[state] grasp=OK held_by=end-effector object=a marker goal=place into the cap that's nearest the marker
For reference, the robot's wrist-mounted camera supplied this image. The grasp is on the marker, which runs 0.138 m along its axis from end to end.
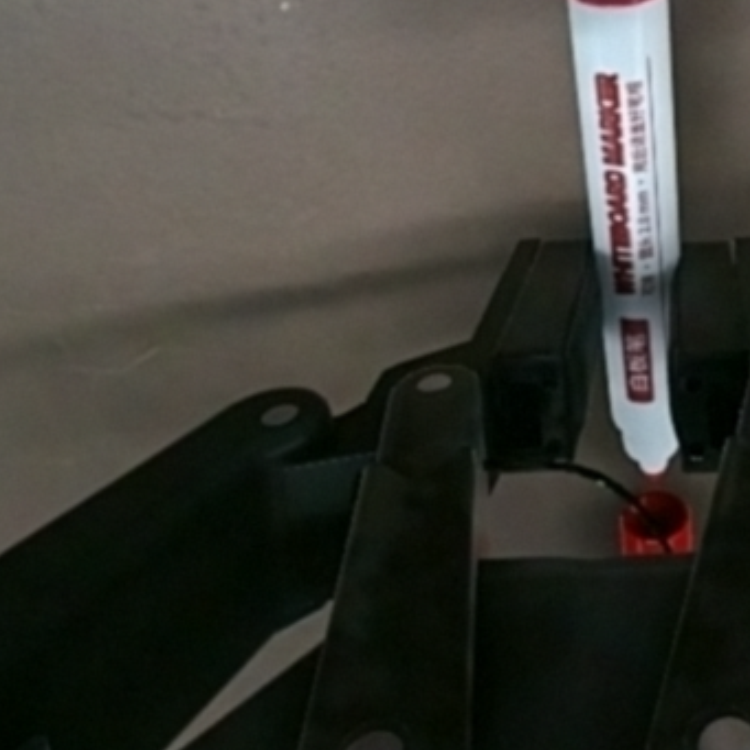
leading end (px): (654, 477)
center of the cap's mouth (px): (655, 515)
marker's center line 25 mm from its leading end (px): (649, 405)
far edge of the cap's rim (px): (654, 493)
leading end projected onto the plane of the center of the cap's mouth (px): (656, 519)
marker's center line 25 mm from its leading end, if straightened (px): (651, 383)
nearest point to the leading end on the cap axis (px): (654, 472)
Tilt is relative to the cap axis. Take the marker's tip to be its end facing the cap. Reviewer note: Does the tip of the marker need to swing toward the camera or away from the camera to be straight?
The tip needs to swing 15° toward the camera.
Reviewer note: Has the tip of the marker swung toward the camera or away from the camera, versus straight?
The tip has swung 15° away from the camera.
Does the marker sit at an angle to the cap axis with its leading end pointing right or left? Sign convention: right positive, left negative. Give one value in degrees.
2
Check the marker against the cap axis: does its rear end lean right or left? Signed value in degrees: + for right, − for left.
-2
